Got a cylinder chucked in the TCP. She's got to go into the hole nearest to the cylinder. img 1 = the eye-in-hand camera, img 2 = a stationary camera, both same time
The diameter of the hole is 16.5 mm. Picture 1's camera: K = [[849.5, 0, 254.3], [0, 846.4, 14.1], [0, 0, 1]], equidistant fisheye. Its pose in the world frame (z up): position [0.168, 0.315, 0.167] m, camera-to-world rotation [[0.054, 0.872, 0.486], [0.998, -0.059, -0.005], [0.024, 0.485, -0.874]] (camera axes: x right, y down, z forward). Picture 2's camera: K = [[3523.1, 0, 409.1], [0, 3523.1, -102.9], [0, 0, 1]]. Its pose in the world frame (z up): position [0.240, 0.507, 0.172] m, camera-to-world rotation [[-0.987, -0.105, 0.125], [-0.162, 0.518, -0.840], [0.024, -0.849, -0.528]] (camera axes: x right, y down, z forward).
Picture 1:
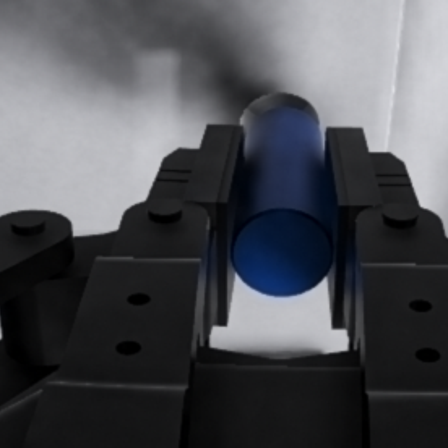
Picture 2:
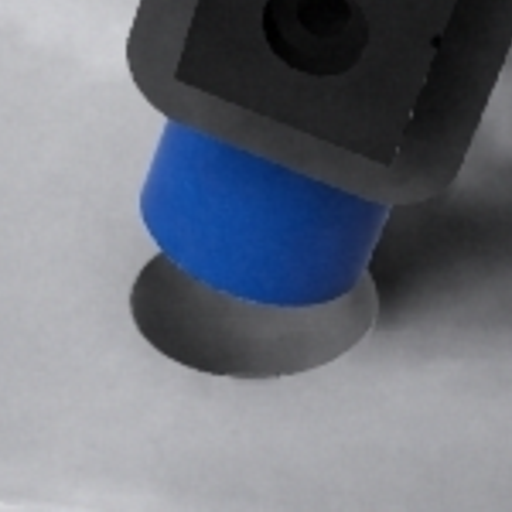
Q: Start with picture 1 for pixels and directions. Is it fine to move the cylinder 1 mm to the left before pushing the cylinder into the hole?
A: No. Swing the cylinder's back end 2.2° to the right and 16.8° further from the camera, pivoting on its leading end. Then make that move, and slide it straight in.
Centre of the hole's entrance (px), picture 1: (279, 125)
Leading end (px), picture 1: (284, 142)
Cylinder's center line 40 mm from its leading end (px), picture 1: (282, 229)
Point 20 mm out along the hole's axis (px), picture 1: (284, 185)
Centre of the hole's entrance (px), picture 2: (254, 297)
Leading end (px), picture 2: (252, 231)
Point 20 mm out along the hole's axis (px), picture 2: (254, 58)
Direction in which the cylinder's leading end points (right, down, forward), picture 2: [-0.31, 0.81, 0.50]
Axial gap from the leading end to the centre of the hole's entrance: 6 mm
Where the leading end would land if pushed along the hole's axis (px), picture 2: (252, 303)
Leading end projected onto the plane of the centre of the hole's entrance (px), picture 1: (282, 125)
